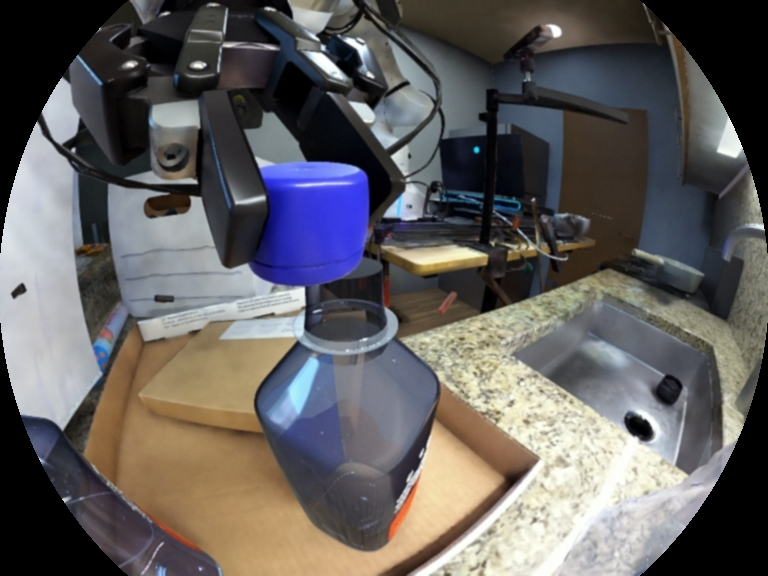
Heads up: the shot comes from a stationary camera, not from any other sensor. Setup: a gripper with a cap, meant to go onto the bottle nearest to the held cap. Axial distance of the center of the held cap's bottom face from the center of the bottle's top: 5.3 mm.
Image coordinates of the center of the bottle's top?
(343, 265)
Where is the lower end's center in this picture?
(305, 255)
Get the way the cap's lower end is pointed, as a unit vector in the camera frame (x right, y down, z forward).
[-0.09, 0.83, 0.55]
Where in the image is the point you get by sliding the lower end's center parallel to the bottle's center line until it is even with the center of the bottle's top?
(306, 275)
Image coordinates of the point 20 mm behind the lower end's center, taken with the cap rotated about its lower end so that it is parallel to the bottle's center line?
(302, 175)
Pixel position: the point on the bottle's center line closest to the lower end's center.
(343, 247)
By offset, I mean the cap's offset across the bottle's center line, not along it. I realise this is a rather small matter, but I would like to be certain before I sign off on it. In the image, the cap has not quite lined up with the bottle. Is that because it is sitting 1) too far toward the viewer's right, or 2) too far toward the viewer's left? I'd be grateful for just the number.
2
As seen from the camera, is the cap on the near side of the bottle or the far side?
near
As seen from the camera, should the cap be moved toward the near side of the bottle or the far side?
far
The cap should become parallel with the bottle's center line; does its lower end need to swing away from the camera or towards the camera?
Towards
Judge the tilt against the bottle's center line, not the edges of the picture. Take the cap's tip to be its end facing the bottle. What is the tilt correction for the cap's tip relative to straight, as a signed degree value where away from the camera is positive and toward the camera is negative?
-12°
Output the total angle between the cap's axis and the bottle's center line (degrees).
12°
